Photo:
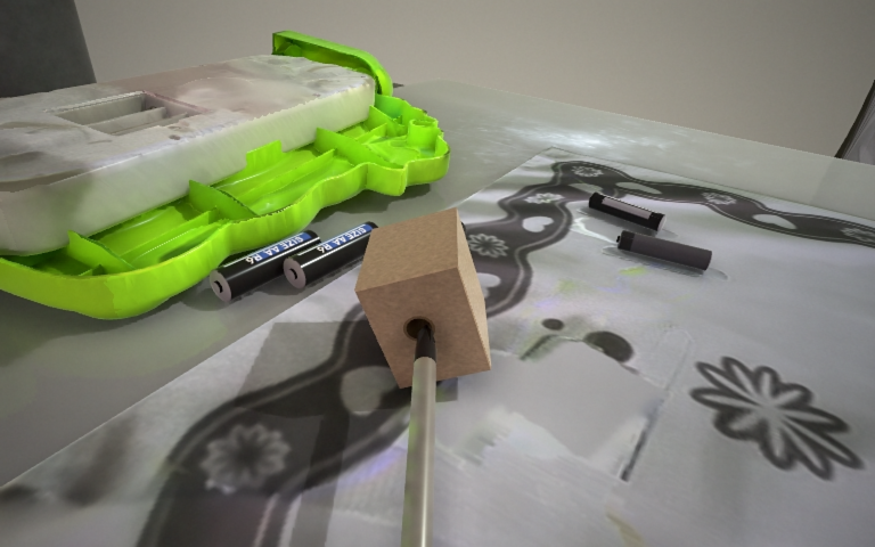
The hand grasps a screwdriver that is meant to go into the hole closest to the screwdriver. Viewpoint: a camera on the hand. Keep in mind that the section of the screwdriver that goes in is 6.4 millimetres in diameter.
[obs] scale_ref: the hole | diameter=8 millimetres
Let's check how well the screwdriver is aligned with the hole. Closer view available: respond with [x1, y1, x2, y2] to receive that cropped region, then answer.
[360, 260, 480, 380]
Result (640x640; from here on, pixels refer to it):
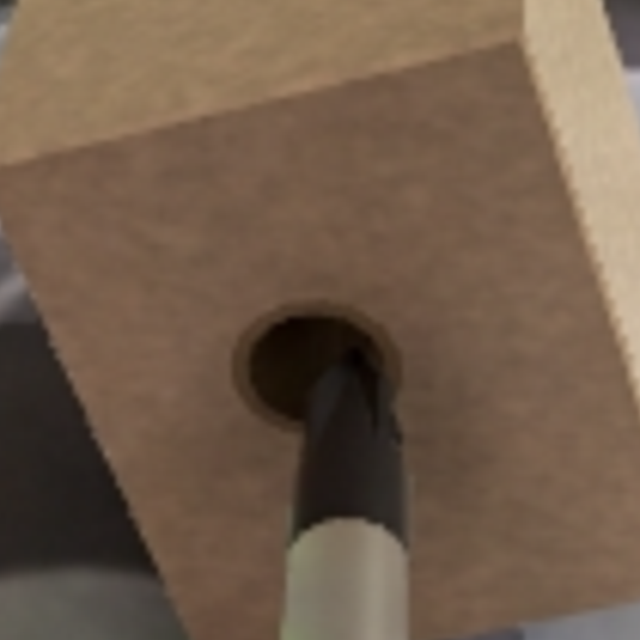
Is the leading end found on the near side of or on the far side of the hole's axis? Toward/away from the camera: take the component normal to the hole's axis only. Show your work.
Leading end at [357, 357], hole at [316, 369]
Gap along the axis ≈ 0.7 mm
Pushed straight in, it lands at [357, 349]
Its miss has a component of 23.2 px to the near side
Scale that way ≈ 13.92 px/mm
Offset = 23.2 / 13.92 = 1.7 mm
So: Near side
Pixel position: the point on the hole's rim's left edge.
[246, 364]
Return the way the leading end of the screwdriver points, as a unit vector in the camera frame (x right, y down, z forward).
[0.01, -0.53, 0.85]
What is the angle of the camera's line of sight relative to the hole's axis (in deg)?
38 degrees
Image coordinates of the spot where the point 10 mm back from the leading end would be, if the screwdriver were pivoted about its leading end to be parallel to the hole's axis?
[349, 473]
